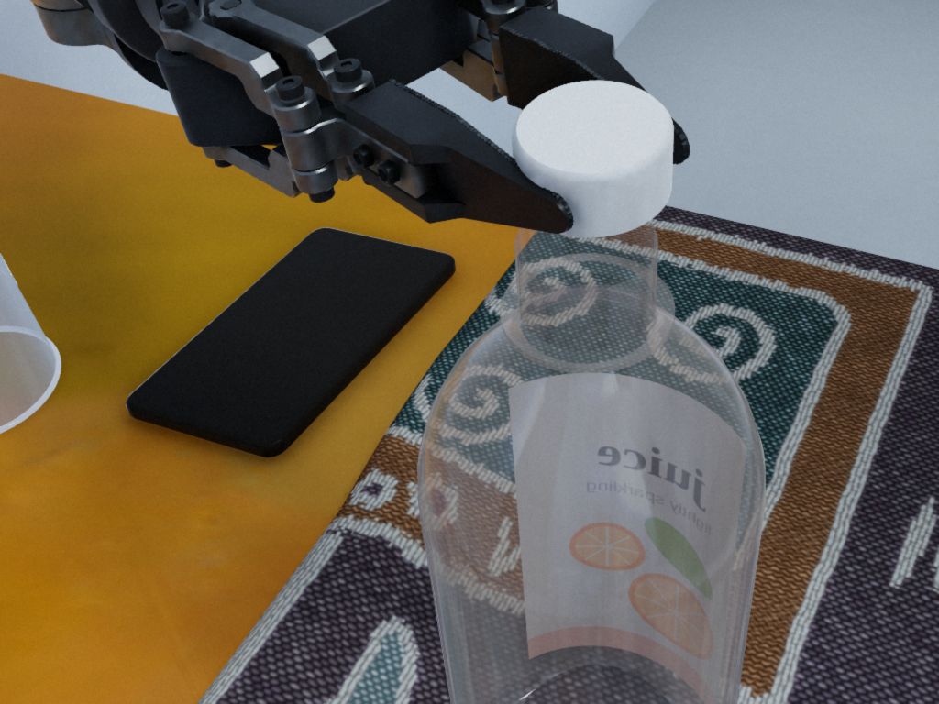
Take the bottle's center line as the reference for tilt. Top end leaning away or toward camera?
toward
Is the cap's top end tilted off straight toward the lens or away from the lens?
Toward the lens, 4.7 degrees.
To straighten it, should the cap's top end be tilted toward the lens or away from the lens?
Away from the lens, 4.7 degrees.
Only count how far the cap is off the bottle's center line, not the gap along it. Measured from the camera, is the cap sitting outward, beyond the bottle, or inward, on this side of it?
Outward
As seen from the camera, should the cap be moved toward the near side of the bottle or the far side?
near
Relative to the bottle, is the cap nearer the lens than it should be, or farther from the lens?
Farther
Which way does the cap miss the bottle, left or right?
right
